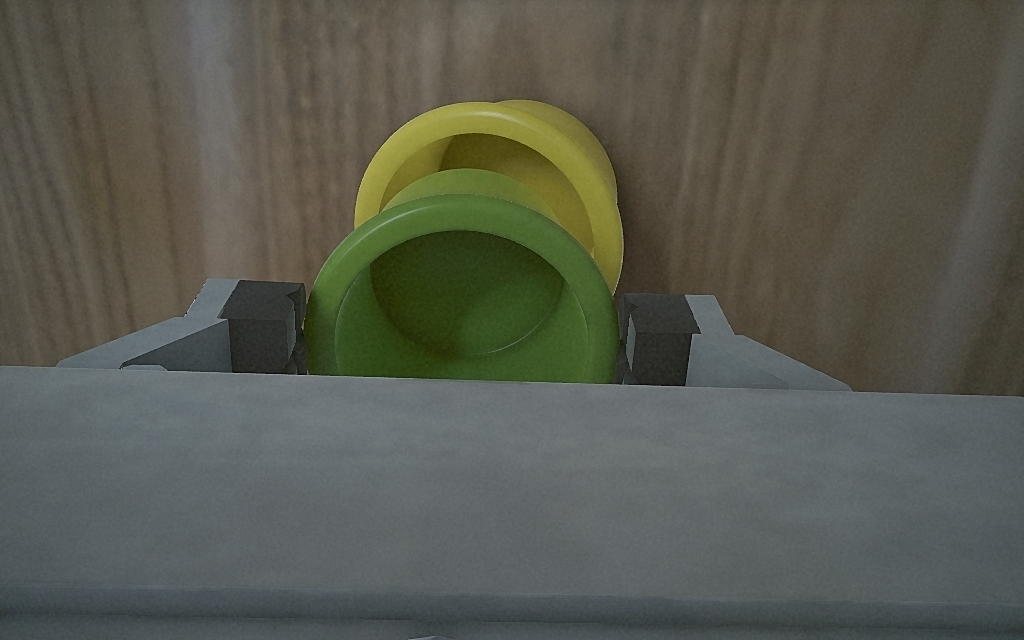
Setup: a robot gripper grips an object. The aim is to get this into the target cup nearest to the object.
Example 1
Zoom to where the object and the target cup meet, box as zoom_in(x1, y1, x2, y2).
zoom_in(280, 70, 650, 440)
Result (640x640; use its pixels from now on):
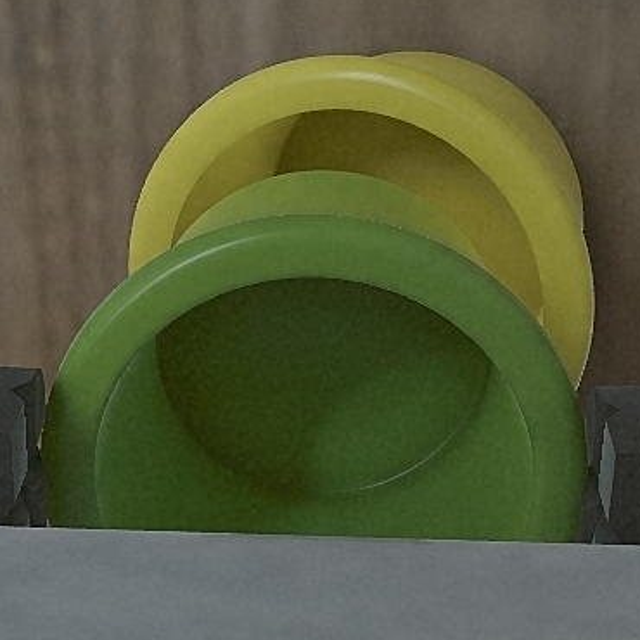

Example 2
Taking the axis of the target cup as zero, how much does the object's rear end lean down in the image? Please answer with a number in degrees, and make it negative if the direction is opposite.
1

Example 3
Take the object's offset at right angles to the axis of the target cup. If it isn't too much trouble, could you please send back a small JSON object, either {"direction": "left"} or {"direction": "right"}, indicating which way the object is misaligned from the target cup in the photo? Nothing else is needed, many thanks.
{"direction": "left"}

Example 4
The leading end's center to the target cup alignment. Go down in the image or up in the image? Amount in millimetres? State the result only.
1.8 mm up

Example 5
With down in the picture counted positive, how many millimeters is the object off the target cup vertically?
1.8 mm

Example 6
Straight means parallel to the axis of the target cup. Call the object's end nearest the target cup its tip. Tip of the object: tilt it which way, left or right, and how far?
15° to the right

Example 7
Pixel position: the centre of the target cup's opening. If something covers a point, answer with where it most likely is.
(350, 302)

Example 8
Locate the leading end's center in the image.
(325, 339)

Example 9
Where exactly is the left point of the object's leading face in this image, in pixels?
(148, 340)

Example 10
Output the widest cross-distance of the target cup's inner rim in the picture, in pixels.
390

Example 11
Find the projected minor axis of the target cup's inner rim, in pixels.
351

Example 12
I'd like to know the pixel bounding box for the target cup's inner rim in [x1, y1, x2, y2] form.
[166, 108, 543, 478]

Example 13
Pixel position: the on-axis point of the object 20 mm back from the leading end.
(319, 414)

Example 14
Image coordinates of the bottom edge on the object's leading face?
(328, 497)

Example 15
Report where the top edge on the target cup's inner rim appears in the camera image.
(347, 109)

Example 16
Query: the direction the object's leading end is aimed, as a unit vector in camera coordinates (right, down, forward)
[-0.01, -0.42, 0.91]

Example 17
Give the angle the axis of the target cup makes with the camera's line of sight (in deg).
25

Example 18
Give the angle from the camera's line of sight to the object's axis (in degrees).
22

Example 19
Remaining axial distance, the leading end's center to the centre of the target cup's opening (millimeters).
7.7 mm

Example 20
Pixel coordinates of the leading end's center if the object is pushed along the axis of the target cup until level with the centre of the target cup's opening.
(344, 316)
